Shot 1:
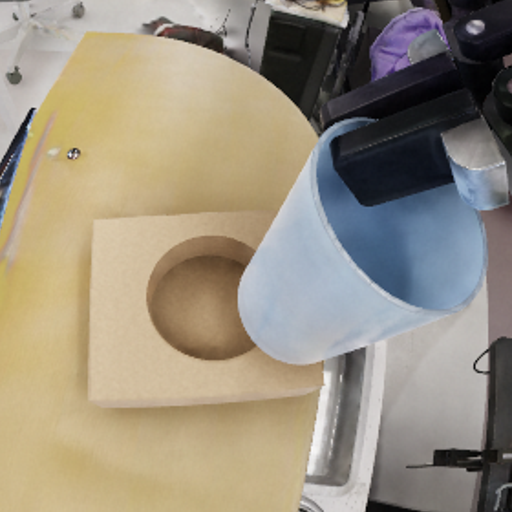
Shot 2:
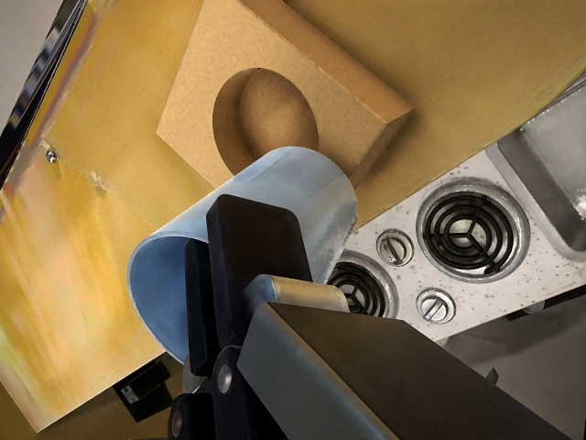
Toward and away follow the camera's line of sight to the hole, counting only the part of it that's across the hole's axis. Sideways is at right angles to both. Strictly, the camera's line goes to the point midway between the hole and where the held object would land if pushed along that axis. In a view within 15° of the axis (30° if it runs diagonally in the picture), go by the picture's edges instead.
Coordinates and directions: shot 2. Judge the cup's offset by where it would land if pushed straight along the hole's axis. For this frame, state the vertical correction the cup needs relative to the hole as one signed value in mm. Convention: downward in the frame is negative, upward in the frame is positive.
+27 mm
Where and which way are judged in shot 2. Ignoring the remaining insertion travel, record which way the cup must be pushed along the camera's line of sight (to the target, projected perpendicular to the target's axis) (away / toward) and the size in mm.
Away, 6 mm
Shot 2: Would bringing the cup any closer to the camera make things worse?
Yes
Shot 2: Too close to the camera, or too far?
Too close.
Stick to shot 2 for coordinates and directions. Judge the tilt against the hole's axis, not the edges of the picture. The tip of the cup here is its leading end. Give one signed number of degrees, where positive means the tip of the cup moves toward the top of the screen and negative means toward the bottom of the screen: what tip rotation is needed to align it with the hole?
-9
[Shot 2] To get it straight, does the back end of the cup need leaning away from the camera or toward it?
Away from the camera
